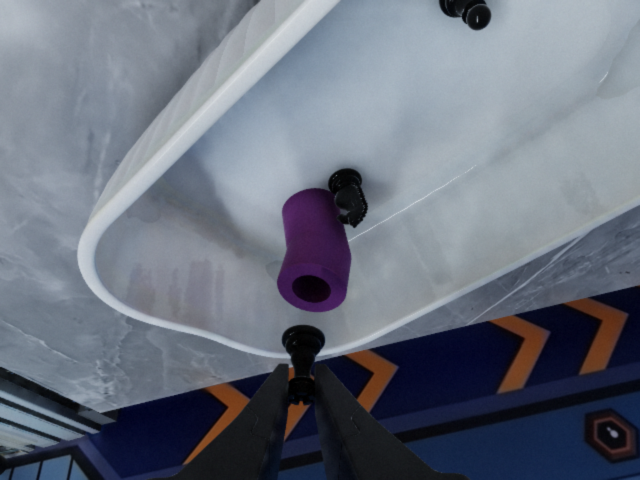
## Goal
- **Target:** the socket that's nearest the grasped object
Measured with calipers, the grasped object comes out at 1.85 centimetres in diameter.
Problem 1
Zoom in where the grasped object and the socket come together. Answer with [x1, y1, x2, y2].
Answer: [220, 210, 470, 460]
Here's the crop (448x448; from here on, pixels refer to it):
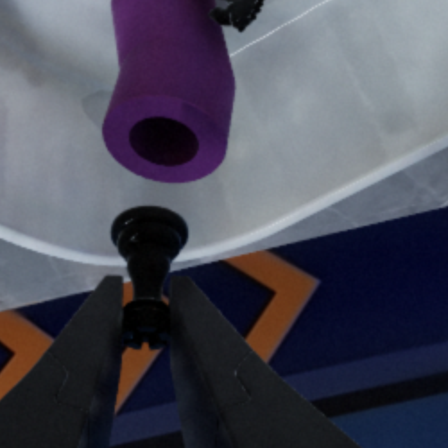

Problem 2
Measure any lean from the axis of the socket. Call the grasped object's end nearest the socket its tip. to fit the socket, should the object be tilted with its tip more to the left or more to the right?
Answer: right

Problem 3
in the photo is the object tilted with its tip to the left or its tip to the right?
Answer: left

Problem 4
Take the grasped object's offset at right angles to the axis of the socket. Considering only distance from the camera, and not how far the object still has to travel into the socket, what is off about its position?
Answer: It is too close to the camera

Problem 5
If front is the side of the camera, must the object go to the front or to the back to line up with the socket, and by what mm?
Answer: To the back, 4.9 mm.
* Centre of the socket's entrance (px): (163,142)
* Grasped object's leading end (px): (149,226)
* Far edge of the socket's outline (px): (158,164)
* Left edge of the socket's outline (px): (128,134)
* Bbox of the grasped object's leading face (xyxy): [111, 203, 188, 248]
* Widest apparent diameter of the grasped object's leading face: 77 px
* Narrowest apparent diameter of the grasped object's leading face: 45 px
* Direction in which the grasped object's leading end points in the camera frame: [0.00, -0.68, 0.73]
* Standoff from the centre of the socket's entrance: 31.5 mm
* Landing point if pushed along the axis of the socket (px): (171,131)
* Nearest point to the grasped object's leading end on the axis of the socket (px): (141,237)
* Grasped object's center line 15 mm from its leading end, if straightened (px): (137,280)
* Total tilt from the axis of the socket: 9 degrees
